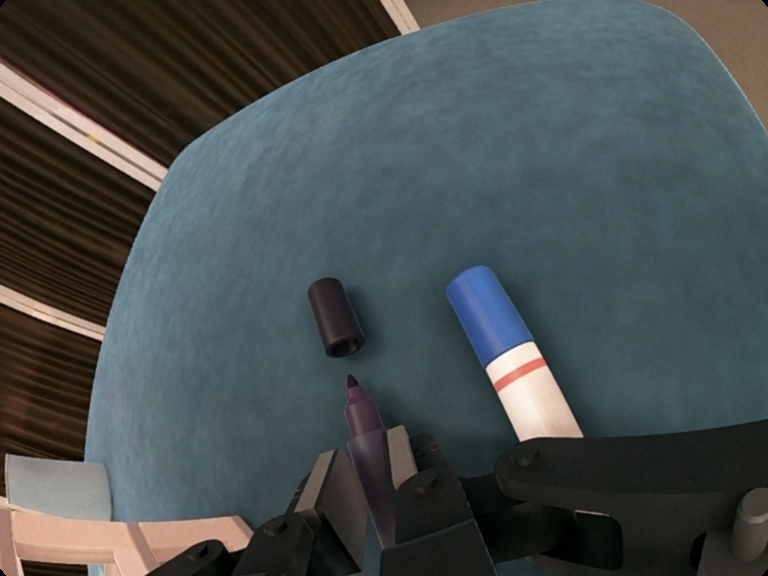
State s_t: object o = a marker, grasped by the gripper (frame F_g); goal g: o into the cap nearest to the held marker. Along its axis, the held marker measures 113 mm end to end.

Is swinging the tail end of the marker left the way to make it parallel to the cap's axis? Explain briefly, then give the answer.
Leading end at [349, 374]
50 mm back along its center line: [392, 501]
If it were straight, that would be at [399, 498]
The difference has a component of 8.2 px left
At about 2.98 px/mm, that's 8.2 / 2.98 = 2.8 mm
Its tail end leans asin(2.8 / 50) = 3° that way, so its leading end points right
=> no
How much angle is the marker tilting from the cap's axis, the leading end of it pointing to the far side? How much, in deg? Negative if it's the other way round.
+2
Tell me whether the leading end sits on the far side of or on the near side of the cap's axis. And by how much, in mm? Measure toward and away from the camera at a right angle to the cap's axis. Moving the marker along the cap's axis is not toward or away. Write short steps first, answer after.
Leading end at [349, 374], cap at [345, 347]
Gap along the axis ≈ 13.4 mm
Pushed straight in, it lands at [338, 345]
Its miss has a component of 3.8 px to the near side
Scale that way ≈ 1.11 px/mm
Offset = 3.8 / 1.11 = 3.4 mm
=> 3.4 mm to the near side
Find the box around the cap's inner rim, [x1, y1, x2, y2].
[331, 338, 360, 355]
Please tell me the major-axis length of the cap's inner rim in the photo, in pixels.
30
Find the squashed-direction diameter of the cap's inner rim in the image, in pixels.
14
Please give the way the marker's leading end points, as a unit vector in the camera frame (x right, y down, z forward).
[-0.32, -0.74, 0.59]
